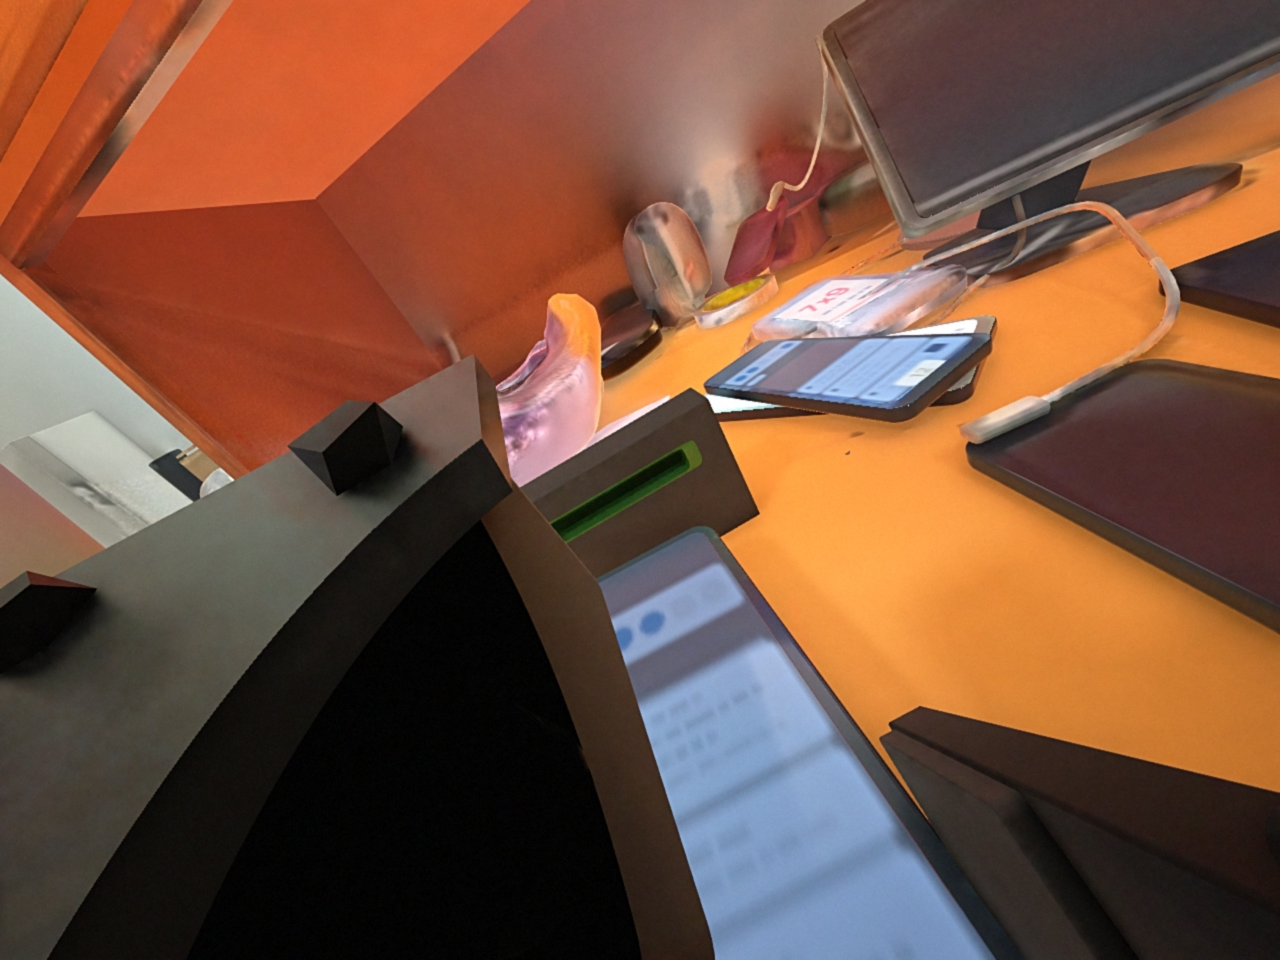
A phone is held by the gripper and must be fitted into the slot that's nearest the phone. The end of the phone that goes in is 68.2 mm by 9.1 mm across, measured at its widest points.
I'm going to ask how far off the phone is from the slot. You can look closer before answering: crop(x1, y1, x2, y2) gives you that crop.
crop(320, 240, 1040, 960)
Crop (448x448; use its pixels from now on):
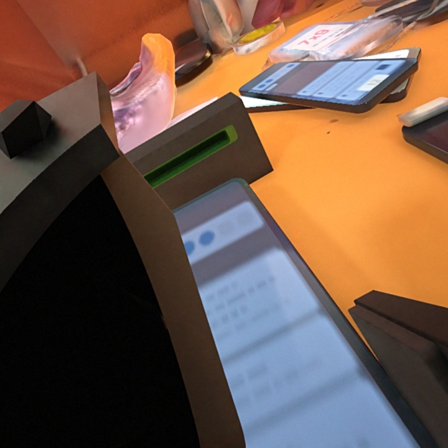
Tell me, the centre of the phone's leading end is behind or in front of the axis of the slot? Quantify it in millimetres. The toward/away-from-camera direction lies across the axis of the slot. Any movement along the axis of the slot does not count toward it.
15.6 mm behind
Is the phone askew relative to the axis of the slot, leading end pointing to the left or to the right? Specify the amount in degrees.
0°
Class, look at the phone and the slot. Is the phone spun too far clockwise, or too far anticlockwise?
clockwise
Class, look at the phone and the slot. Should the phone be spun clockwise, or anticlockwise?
anticlockwise
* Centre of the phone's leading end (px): (195, 203)
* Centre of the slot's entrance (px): (184, 160)
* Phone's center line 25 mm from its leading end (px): (204, 229)
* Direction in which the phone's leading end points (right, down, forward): [-0.21, -0.40, 0.89]
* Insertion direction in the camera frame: [-0.22, -0.40, 0.89]
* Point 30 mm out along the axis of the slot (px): (193, 182)
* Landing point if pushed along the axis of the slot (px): (186, 180)
